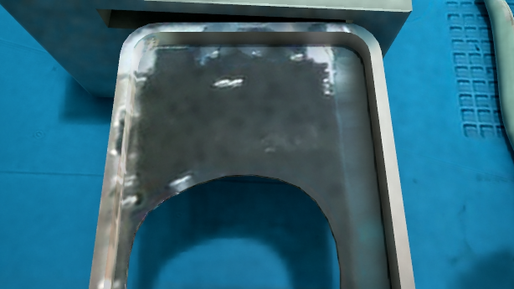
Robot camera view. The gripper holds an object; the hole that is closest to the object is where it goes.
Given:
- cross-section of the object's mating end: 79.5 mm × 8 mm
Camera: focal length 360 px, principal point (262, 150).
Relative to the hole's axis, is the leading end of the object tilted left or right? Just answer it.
Left
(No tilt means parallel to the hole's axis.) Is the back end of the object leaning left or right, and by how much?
Right, 3°
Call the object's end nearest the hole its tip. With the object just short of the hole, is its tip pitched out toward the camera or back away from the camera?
Back away from the camera
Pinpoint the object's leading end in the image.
(251, 30)
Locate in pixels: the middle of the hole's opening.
(225, 24)
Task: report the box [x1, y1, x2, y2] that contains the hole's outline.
[95, 8, 353, 38]
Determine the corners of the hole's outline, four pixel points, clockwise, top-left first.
(95, 8), (353, 20), (346, 38), (107, 27)
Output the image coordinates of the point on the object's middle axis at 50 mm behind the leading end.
(252, 180)
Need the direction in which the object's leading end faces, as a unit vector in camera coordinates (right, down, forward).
[-0.01, -0.94, 0.33]
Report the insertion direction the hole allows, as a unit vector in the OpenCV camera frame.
[0.05, -0.95, 0.30]
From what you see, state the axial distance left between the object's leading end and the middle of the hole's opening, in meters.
0.0020 m
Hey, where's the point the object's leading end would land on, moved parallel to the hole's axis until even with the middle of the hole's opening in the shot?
(252, 25)
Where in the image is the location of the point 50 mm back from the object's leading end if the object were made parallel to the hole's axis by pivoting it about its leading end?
(242, 181)
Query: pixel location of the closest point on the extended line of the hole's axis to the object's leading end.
(225, 29)
